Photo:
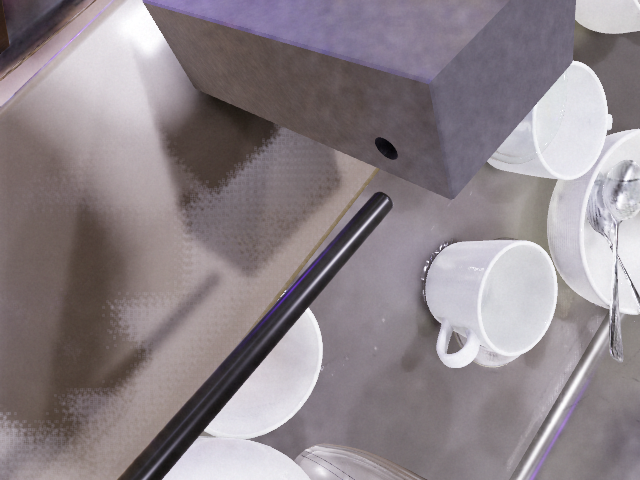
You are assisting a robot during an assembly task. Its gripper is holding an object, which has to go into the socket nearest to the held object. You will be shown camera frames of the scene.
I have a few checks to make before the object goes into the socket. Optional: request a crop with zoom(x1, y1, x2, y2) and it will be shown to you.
zoom(230, 70, 470, 310)
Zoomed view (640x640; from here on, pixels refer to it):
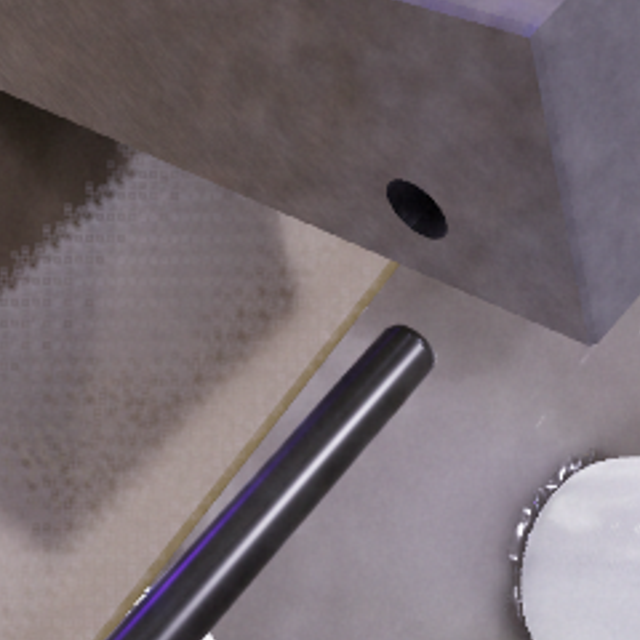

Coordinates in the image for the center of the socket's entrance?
x=416, y=209

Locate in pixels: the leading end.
x=416, y=340

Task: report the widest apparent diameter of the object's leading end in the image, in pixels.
63 px

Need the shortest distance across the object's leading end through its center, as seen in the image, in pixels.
25 px

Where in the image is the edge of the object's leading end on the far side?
x=407, y=349

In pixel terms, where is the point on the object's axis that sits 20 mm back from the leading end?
x=238, y=544

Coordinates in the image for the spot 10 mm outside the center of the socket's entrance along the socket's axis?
x=329, y=300

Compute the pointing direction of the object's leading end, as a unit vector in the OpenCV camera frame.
[0.64, -0.72, 0.26]

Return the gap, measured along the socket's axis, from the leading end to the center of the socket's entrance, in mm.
7.6 mm

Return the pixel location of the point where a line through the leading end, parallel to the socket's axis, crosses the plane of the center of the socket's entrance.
x=481, y=270

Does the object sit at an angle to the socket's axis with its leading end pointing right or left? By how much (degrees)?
left, 1°

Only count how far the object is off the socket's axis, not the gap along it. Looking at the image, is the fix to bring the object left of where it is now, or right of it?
The fix is to bring it left.

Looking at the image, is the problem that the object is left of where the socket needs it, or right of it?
It's right of it.
